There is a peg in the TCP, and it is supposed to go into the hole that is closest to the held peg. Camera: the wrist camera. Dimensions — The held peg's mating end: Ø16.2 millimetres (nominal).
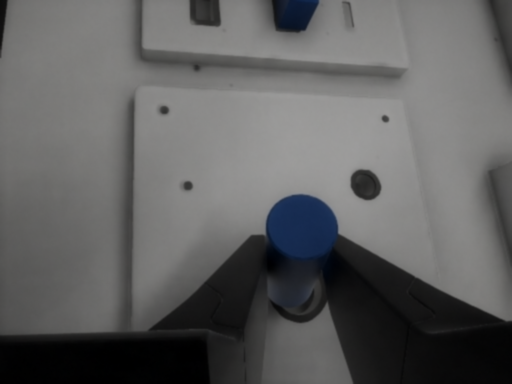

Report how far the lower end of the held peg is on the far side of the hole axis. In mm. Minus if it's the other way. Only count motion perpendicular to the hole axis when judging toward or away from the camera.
-4.6

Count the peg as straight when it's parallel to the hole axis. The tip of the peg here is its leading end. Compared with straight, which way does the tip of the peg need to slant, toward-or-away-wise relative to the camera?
Toward the camera

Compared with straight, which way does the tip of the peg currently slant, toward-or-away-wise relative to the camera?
Away from the camera

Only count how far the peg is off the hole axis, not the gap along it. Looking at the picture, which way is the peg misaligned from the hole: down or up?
Up

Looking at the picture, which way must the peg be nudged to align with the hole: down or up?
Down

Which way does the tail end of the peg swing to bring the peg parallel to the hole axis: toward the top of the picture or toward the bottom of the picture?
Down

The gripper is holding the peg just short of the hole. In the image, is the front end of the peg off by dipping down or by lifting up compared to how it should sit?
down
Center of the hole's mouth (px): [298, 289]
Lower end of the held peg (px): [288, 283]
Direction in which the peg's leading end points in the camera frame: [0.01, 0.47, 0.88]
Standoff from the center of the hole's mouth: 4.2 mm
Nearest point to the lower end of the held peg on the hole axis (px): [302, 288]
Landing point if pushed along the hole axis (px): [284, 284]
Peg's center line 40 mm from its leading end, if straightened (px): [337, 271]
